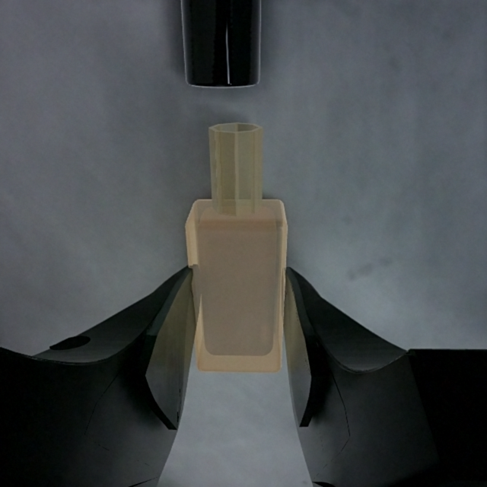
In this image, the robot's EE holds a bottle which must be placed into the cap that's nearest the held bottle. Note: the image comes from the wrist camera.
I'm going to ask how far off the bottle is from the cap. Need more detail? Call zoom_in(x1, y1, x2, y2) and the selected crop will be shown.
zoom_in(80, 40, 350, 310)
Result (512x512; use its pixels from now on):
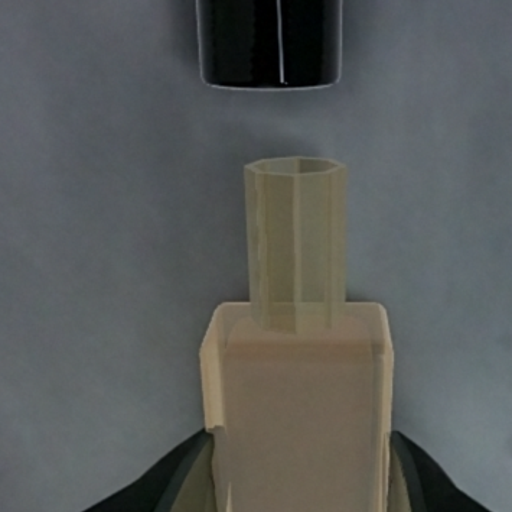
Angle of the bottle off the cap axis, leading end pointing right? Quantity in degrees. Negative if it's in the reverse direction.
-1
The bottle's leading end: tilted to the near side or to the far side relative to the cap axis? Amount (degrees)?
1 degree to the far side
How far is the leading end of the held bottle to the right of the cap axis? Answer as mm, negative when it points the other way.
3.6
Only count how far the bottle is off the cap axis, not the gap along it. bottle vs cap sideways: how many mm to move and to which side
3.6 mm, left
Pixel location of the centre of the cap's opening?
(271, 83)
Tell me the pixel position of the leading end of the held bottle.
(295, 165)
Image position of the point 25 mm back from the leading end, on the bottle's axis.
(297, 310)
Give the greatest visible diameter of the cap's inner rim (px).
116
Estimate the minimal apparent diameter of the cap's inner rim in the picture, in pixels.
12
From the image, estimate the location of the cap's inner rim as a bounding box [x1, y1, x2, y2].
[212, 78, 329, 89]
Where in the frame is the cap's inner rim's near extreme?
(270, 89)
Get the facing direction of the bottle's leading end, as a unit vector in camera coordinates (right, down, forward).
[-0.01, -0.89, -0.45]
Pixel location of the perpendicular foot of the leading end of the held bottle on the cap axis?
(273, 166)
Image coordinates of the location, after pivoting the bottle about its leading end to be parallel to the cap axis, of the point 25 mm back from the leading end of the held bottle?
(296, 309)
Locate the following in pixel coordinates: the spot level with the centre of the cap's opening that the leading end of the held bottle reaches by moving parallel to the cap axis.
(294, 83)
